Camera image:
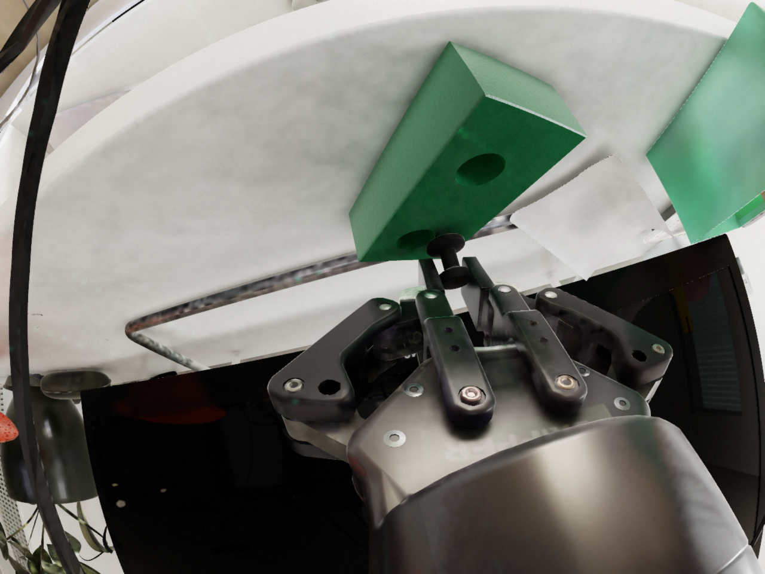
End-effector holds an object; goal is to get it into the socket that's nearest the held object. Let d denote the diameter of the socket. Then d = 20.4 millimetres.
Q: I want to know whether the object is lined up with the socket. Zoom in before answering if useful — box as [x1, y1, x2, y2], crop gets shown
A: [360, 180, 500, 320]
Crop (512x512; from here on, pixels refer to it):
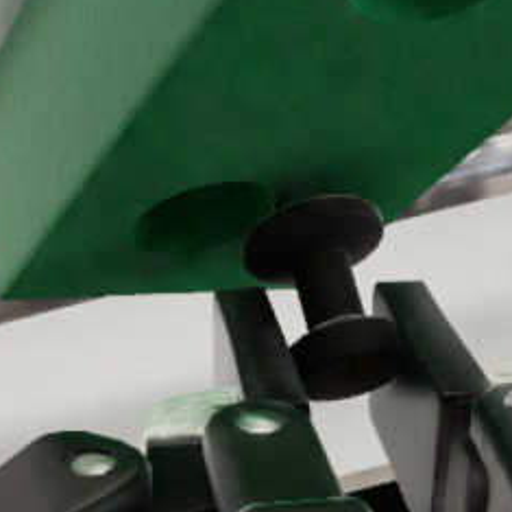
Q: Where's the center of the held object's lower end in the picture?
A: (309, 231)
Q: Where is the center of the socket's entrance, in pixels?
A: (203, 219)
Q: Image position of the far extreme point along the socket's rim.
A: (214, 247)
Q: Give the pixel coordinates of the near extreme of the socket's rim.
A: (191, 188)
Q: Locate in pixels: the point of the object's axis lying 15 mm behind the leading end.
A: (338, 329)
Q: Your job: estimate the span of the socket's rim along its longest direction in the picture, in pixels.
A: 150
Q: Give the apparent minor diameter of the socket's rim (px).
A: 62
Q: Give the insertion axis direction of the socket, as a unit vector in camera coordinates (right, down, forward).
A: [-0.21, -0.93, 0.31]
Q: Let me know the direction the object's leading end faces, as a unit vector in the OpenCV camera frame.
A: [-0.18, -0.91, 0.37]
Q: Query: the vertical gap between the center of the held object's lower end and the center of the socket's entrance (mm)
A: 4.9
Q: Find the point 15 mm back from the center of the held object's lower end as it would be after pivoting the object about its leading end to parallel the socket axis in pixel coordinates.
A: (341, 332)
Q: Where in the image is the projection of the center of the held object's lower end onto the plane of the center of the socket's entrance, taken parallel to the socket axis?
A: (299, 199)
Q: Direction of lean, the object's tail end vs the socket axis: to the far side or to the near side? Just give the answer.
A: near side
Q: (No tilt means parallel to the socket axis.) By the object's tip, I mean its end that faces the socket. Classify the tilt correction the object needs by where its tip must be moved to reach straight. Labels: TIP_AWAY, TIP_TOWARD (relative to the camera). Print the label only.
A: TIP_TOWARD
